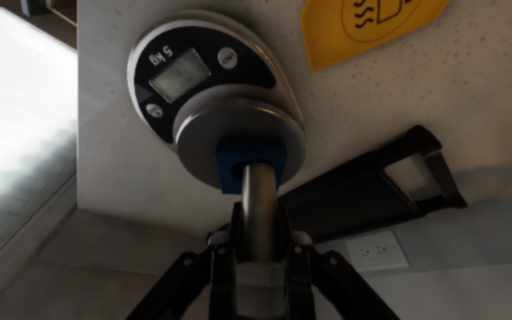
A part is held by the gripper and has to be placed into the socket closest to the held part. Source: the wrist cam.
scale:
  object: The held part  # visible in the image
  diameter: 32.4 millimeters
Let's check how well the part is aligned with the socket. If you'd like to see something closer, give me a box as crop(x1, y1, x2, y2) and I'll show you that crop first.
crop(150, 130, 320, 300)
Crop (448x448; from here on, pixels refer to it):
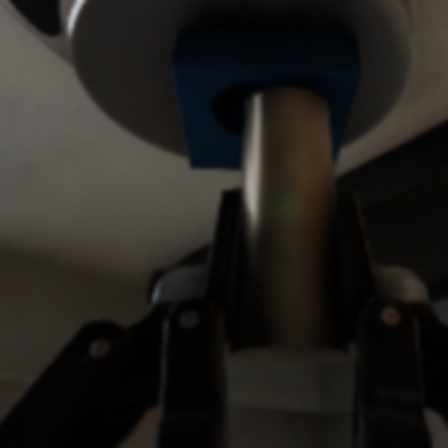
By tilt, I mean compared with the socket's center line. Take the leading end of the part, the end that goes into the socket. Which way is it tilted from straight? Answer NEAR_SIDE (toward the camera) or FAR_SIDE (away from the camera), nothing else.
NEAR_SIDE
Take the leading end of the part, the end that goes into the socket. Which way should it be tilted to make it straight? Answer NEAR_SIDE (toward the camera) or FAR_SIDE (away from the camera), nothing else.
FAR_SIDE
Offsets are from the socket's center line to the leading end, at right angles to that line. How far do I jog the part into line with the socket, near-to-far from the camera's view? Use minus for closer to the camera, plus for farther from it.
+4.5 mm
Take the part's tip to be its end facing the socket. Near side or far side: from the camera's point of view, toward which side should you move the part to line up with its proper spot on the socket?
Far side
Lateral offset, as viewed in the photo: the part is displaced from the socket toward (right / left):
Right
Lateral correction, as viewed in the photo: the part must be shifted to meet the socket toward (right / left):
Left
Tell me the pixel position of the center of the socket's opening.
[255, 111]
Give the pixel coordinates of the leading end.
[286, 108]
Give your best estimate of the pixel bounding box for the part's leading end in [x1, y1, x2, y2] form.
[244, 81, 328, 132]
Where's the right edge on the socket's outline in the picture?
[299, 113]
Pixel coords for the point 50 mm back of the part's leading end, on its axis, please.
[288, 238]
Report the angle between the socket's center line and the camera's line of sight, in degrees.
51.8°
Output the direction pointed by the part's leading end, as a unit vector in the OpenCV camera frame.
[0.00, -0.76, 0.65]
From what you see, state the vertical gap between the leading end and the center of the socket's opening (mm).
1.5 mm
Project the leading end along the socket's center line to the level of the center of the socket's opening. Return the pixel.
[286, 105]
